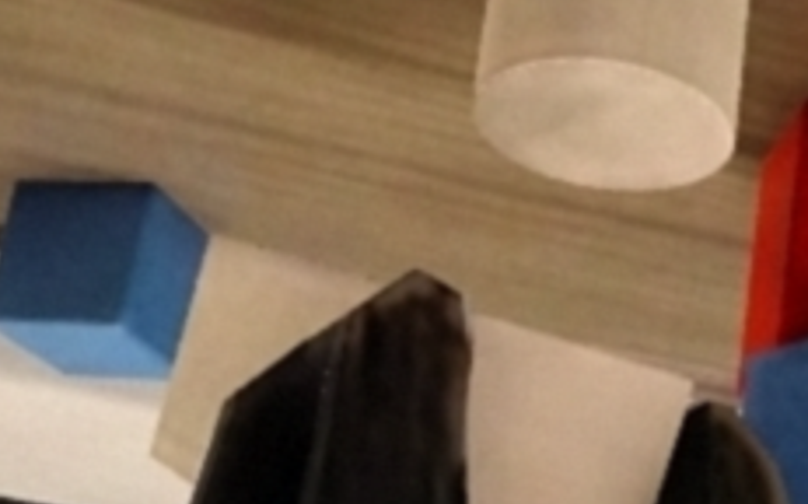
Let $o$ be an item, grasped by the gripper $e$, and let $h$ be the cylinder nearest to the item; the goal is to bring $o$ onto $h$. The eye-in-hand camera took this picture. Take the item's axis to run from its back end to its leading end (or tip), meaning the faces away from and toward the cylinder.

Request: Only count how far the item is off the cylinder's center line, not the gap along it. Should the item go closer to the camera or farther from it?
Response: Closer
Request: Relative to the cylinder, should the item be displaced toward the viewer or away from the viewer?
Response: Toward the viewer
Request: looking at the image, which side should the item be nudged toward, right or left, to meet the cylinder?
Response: right
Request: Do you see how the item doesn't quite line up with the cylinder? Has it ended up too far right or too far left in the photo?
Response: It's ended up too far left.
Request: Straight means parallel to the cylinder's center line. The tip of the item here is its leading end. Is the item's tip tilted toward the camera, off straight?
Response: Yes.
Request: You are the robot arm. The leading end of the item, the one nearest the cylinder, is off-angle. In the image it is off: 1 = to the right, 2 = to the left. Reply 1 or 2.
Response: 1
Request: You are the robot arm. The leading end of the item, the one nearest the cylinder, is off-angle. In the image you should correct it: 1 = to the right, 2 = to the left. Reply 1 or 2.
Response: 2
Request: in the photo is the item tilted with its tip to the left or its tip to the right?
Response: right
